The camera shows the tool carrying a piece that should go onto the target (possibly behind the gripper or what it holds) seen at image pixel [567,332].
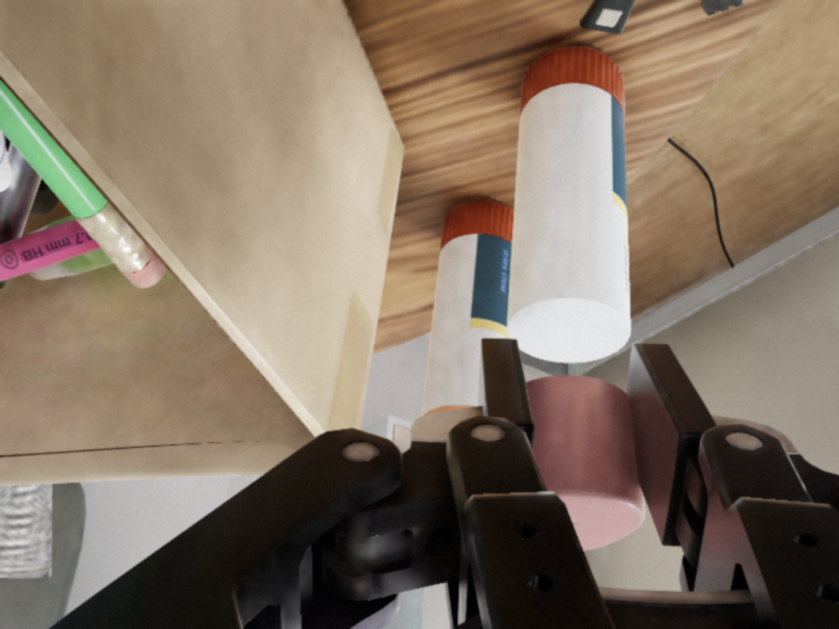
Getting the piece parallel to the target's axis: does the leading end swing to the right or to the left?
right

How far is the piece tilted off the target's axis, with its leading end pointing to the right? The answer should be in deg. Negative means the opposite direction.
-3

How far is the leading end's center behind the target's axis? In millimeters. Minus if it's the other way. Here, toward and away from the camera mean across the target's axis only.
-3

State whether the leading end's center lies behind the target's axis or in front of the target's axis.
in front

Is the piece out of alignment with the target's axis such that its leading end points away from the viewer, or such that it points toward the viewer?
away

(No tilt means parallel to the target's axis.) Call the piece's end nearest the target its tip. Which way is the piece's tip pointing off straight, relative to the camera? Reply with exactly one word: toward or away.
away

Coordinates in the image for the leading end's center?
[565, 411]

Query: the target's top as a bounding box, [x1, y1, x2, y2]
[507, 298, 630, 363]

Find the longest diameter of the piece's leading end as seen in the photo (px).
137

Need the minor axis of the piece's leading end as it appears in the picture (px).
71

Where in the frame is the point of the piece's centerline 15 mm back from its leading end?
[567, 478]

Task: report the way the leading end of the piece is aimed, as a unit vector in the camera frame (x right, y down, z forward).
[0.07, -0.79, 0.61]

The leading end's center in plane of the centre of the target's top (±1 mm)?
no

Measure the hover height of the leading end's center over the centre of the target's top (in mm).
21

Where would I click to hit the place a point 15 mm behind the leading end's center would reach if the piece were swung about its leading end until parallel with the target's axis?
[564, 480]

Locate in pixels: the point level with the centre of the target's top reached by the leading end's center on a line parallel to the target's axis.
[566, 325]
